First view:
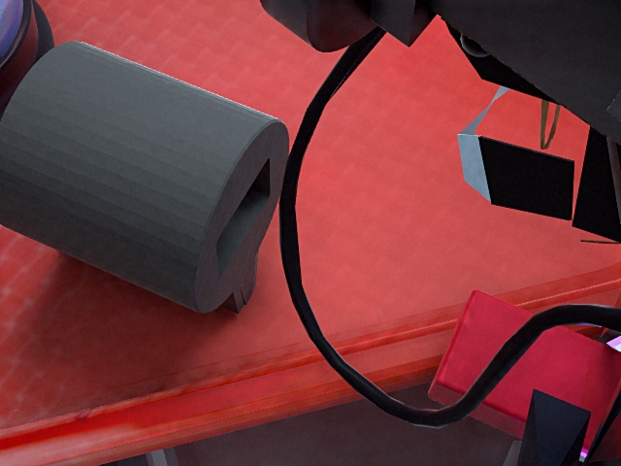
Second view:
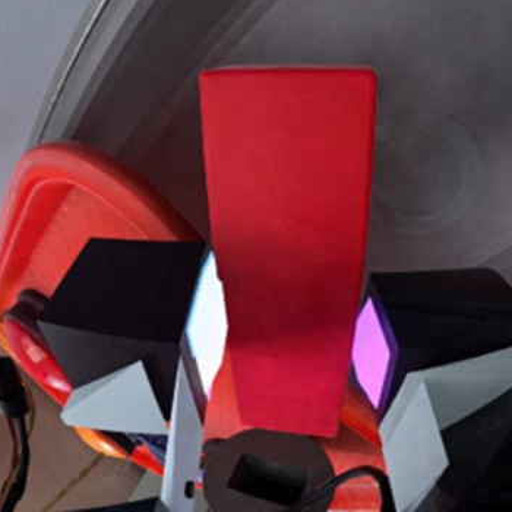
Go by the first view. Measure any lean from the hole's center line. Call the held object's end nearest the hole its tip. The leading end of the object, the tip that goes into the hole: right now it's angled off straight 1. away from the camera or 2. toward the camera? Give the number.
2

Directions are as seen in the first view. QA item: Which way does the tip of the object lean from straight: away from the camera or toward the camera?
The tip leans 6° toward the camera.

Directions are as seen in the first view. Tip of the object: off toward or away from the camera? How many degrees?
Toward, 6°

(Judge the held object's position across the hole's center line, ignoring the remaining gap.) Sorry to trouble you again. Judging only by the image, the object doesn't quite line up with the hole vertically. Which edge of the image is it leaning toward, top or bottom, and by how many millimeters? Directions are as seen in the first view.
Bottom, 8 mm

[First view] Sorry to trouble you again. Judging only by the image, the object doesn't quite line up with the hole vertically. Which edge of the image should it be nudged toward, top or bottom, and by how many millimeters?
Top, 8 mm

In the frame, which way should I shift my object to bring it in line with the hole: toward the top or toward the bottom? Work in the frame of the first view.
top

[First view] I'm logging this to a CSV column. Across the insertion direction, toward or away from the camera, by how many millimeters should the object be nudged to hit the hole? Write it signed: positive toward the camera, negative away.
3

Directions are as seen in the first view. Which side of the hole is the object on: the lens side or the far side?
the far side
